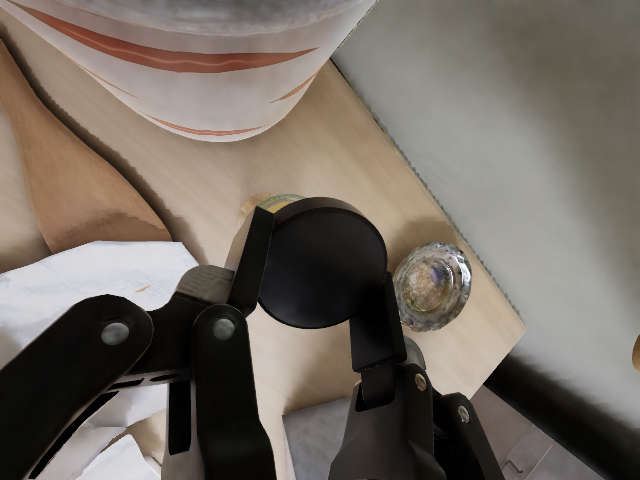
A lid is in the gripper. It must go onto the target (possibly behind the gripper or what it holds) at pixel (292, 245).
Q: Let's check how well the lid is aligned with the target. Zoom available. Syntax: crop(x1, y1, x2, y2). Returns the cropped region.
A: crop(190, 180, 390, 380)
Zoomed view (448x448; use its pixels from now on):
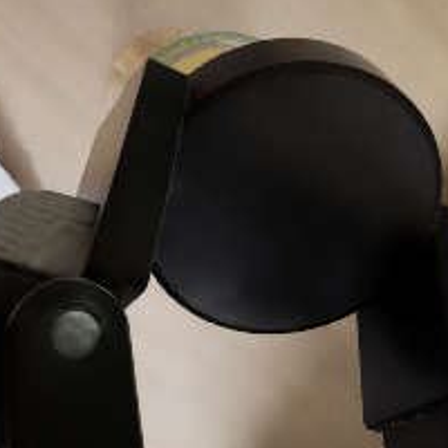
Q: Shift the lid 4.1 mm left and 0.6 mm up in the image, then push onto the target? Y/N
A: No. Swing the lid's back end 4° right and 14° up in the image, pivoting on its leading end. Then make that move, and push it straight on.
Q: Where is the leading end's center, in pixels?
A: x=282, y=177
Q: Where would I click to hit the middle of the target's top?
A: x=229, y=146
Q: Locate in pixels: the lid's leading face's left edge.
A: x=134, y=183
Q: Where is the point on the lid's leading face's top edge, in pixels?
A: x=289, y=36
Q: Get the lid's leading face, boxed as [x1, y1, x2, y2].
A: [134, 37, 417, 293]
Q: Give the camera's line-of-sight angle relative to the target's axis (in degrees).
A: 17°
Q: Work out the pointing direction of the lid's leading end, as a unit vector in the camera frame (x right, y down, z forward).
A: [-0.22, -0.41, 0.89]
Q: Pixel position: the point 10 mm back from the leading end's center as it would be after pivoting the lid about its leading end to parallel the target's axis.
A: x=300, y=192
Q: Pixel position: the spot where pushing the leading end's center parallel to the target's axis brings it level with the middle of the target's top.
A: x=248, y=148
